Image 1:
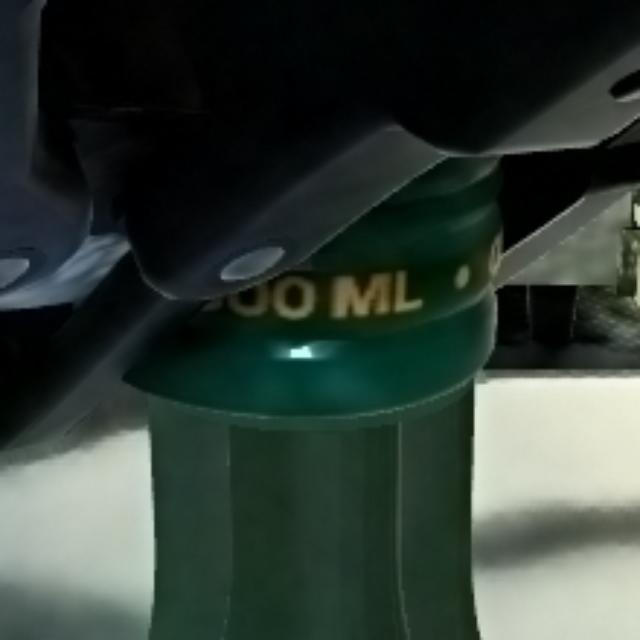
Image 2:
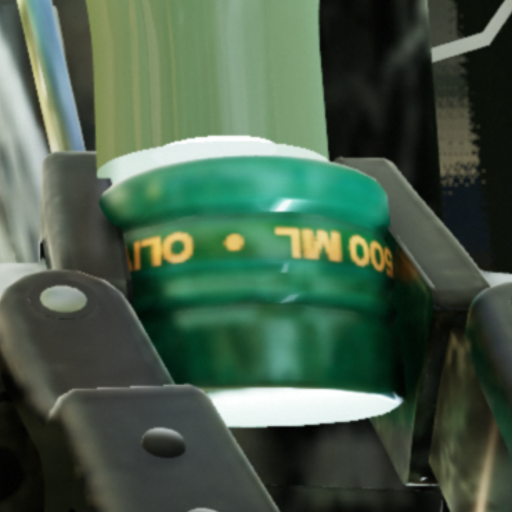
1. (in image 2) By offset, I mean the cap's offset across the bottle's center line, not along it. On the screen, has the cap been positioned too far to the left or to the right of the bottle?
It has been positioned too far to the right.

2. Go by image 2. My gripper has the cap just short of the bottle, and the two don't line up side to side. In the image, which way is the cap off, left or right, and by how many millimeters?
Right, 2.7 mm

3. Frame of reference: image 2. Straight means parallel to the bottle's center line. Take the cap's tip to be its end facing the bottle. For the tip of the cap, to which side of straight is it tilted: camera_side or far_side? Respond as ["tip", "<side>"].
["tip", "far_side"]

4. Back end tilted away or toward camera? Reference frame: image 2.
toward

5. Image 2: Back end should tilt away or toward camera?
away
